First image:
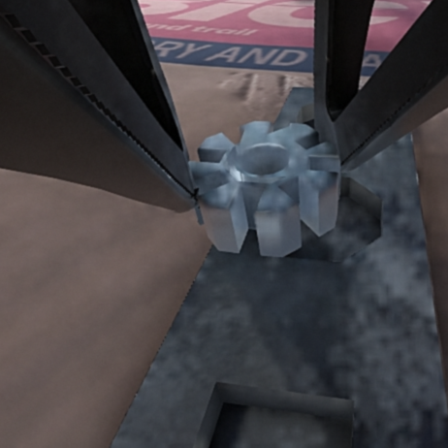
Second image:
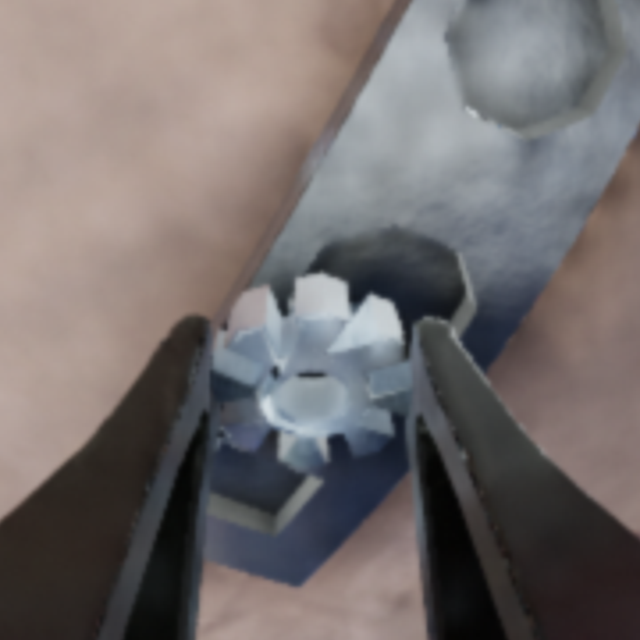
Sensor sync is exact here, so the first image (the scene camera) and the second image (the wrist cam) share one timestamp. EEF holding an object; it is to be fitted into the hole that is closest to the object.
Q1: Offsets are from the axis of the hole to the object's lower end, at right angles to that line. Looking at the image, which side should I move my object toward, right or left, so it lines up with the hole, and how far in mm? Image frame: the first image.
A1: Right, 11.8 mm
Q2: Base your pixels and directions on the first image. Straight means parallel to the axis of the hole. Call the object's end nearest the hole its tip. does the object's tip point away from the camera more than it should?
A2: yes
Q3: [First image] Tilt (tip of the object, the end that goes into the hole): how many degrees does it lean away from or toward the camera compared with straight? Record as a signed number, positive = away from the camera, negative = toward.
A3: 2.6°
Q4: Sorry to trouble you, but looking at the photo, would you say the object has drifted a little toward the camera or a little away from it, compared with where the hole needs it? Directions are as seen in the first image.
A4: toward
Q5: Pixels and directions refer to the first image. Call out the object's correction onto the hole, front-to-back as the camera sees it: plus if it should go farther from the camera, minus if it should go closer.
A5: +6.3 mm
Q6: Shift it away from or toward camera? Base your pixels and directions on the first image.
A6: Away
